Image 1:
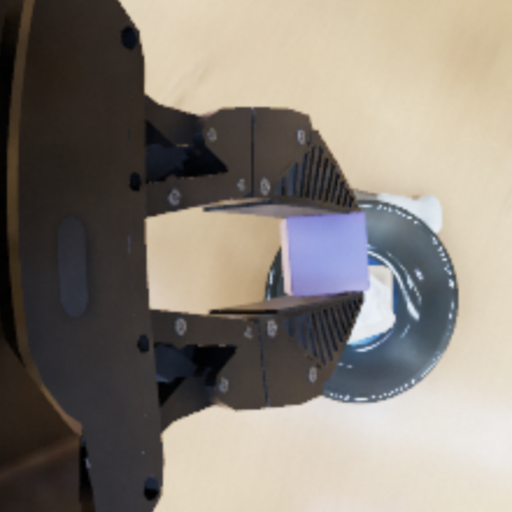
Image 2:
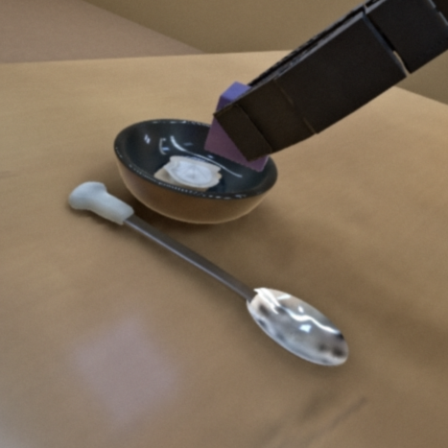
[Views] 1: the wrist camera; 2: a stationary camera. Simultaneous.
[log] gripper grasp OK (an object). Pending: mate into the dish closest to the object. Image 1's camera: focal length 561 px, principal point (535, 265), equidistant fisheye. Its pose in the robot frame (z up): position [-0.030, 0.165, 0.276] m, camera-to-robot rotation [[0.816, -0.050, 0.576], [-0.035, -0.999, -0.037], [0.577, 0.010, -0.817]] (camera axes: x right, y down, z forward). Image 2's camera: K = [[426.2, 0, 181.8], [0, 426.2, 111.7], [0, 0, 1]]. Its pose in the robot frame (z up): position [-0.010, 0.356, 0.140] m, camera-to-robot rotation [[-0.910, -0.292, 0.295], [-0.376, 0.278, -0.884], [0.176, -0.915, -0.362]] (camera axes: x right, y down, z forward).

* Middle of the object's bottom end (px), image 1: (317, 255)
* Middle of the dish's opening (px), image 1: (367, 303)
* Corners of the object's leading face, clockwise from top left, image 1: (279, 221), (349, 217), (354, 287), (284, 293)
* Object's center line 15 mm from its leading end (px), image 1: (323, 254)
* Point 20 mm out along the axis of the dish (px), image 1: (382, 306)
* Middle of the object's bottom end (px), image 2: (238, 149)
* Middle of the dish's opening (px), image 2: (196, 151)
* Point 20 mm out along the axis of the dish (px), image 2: (203, 120)
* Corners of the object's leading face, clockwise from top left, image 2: (219, 129), (271, 150), (261, 173), (203, 149)
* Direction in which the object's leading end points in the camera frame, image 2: [-0.24, 0.89, 0.39]
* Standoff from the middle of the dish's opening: 20.1 mm
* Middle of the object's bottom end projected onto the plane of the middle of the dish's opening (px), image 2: (230, 184)
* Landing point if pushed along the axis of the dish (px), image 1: (307, 255)

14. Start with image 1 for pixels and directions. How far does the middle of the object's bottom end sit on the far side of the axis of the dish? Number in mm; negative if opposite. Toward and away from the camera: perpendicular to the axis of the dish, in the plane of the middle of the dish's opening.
-31.1

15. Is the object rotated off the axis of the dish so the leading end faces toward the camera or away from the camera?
Away
